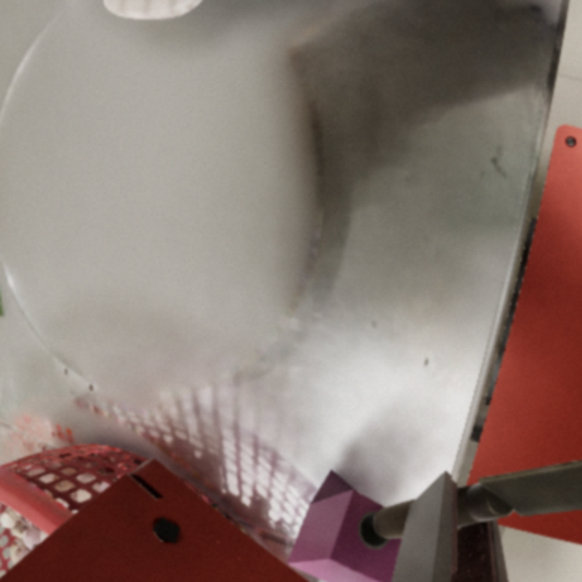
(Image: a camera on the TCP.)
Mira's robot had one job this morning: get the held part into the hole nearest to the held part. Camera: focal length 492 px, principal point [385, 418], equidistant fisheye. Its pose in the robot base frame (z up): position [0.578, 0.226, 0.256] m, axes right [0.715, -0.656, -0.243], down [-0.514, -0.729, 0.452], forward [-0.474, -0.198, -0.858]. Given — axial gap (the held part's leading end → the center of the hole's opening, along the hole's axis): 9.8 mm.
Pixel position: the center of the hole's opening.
[374, 530]
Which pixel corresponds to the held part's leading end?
[385, 523]
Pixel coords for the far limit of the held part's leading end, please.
[398, 520]
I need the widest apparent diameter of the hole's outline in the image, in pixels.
32 px
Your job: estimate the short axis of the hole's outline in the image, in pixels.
27 px
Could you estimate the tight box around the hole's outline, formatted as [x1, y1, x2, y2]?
[360, 514, 388, 546]
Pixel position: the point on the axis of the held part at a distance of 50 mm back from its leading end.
[434, 513]
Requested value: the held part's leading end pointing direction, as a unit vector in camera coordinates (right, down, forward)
[-0.40, 0.28, 0.87]
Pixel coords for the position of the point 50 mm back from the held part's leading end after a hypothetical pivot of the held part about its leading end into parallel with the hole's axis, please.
[451, 508]
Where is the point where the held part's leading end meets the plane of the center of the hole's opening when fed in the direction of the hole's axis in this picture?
[375, 525]
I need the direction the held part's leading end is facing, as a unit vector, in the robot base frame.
[-0.84, -0.11, -0.53]
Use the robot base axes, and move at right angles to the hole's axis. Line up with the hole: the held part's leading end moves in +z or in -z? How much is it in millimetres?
+z, 2 mm
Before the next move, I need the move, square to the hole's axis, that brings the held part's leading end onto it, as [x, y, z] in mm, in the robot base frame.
[-0.8, -1.2, 1.8]
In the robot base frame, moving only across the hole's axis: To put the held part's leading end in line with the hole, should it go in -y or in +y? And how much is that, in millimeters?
-y, 1 mm
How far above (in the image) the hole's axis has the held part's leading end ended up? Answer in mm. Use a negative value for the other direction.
2
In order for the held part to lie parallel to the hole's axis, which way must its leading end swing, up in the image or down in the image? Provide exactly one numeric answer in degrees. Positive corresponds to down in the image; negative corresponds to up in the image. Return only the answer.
0
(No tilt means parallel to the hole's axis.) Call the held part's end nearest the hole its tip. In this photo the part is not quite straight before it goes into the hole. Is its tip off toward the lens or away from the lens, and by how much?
Away from the lens, 11°
